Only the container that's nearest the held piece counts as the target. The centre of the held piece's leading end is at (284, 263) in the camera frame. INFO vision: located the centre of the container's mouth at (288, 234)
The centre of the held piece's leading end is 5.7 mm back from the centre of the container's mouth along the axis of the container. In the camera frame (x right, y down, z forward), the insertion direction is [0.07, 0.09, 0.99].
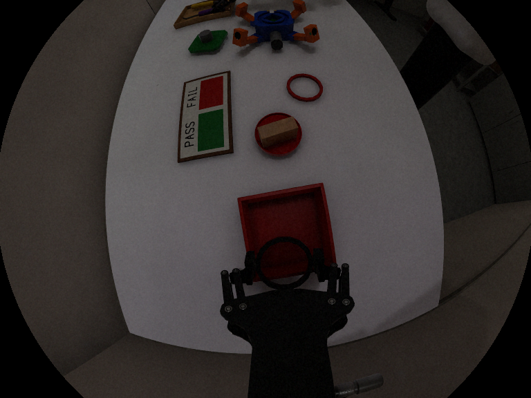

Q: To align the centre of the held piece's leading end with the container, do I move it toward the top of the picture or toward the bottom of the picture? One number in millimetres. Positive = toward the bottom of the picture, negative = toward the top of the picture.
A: -29

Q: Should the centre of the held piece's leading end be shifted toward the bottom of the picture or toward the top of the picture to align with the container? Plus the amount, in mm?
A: 29 mm up

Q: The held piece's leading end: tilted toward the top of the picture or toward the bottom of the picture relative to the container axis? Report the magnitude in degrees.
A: Hard to tell from this view: probably between 32° up and 9° down. A closer look or another angle would help.

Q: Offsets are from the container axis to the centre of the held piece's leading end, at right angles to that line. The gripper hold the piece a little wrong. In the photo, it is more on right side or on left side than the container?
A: Left side

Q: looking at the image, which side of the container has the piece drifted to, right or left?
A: left

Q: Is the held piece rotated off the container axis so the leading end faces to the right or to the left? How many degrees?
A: Can't tell exactly from this view: probably between 36° left and 4° right. I'd look again from closer, or from another side.

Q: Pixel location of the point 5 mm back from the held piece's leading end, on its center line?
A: (284, 265)

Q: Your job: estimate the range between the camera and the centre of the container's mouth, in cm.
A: 19.0 cm

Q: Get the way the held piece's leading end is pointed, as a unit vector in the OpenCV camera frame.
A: [0.07, 0.02, 1.00]

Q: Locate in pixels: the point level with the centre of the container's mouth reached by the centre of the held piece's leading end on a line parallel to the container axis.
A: (284, 262)

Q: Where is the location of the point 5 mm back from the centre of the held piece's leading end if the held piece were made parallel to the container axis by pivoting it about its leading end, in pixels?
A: (284, 264)
